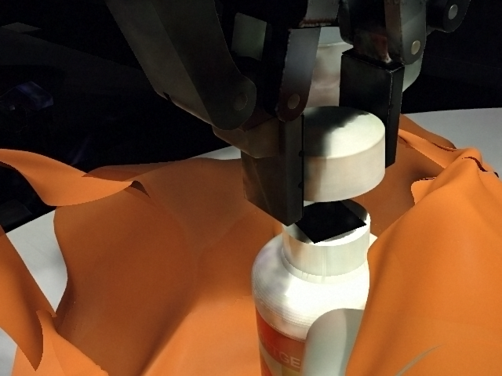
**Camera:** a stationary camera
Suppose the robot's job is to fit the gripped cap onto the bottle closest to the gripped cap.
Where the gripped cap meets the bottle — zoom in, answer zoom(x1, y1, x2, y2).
zoom(210, 90, 410, 290)
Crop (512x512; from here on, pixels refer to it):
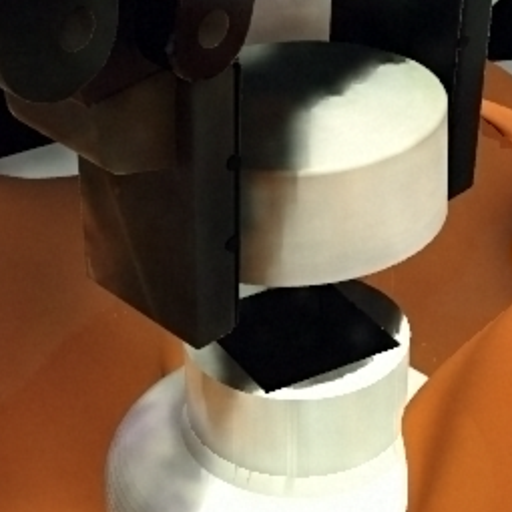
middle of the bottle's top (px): [295, 330]
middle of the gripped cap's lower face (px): [293, 207]
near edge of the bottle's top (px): [295, 400]
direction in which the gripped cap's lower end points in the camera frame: [0.11, 0.86, 0.49]
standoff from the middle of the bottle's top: 19.4 mm
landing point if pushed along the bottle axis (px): [294, 329]
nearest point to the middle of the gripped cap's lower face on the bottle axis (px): [294, 208]
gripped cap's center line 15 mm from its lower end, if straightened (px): [292, 104]

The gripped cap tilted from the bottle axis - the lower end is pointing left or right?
right

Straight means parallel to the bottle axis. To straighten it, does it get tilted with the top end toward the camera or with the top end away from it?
Top toward
